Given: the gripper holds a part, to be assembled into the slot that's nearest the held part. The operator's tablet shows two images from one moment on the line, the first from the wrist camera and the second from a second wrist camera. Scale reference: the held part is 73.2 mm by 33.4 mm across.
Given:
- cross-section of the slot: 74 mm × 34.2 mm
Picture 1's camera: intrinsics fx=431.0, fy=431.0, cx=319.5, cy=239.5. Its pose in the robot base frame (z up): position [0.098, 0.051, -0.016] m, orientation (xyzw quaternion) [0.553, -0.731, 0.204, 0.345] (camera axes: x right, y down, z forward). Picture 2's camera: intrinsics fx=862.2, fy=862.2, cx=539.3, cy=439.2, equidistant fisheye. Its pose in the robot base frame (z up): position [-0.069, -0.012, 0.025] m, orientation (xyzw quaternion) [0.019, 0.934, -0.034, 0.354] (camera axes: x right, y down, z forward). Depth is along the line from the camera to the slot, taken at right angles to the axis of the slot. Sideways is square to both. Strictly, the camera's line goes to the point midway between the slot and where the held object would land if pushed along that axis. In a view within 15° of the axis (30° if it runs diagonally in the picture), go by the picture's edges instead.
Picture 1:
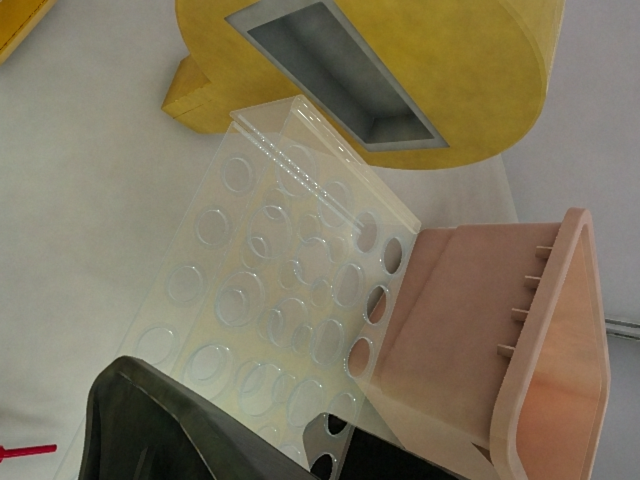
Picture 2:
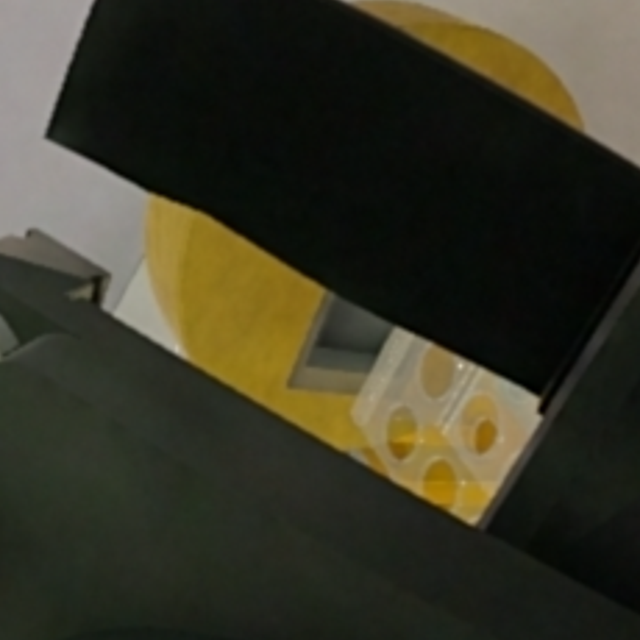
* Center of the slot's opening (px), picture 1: x=349, y=89
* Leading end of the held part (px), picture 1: x=334, y=171
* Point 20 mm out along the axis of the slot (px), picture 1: x=333, y=138
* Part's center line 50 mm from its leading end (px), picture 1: x=280, y=305
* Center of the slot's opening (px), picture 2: x=407, y=257
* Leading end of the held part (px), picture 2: x=467, y=300
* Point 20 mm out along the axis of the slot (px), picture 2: x=446, y=290
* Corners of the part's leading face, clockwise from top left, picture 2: x=491, y=152, x=590, y=190, x=449, y=420, x=348, y=412
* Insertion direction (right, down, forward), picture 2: [-0.59, -0.57, 0.57]
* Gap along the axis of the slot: 31.6 mm
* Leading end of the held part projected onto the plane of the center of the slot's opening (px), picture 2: x=403, y=246
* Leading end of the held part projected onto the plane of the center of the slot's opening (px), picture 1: x=359, y=93
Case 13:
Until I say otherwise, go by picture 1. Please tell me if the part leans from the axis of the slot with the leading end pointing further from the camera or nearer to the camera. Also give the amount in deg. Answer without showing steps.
Further, 4.7°
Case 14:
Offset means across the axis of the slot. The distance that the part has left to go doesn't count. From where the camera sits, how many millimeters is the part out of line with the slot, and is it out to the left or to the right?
4.0 mm, to the right
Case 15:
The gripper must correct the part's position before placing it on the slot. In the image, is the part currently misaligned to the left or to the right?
To the right
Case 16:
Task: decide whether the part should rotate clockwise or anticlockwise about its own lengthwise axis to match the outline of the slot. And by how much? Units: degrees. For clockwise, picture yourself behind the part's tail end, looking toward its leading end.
Clockwise, 1.1°
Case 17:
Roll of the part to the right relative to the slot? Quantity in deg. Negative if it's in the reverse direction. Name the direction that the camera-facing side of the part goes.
-1.1
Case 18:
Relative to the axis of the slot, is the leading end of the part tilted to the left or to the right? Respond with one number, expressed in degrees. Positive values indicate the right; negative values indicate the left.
3.9
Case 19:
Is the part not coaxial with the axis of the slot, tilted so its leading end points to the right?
Yes
